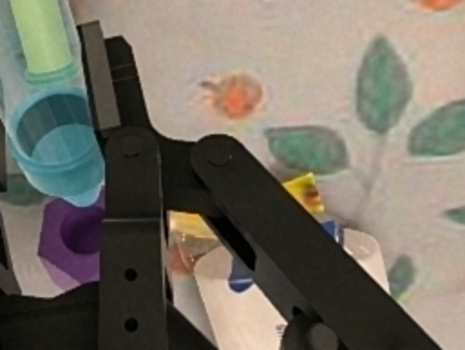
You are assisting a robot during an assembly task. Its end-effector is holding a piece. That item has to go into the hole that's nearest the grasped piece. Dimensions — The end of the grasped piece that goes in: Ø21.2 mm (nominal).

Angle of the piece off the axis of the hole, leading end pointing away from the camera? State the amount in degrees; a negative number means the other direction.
0
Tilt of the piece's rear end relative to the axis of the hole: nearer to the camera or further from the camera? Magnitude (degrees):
0 degrees
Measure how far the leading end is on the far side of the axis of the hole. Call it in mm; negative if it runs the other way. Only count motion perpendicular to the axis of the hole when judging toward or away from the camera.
-4.3
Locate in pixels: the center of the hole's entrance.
(86, 229)
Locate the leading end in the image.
(84, 194)
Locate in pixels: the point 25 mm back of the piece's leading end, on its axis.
(69, 156)
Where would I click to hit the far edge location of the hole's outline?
(78, 206)
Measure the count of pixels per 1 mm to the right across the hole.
2.4
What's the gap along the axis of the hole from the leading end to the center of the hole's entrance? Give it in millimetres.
32.0 mm
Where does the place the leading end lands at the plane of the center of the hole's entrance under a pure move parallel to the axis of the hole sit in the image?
(99, 234)
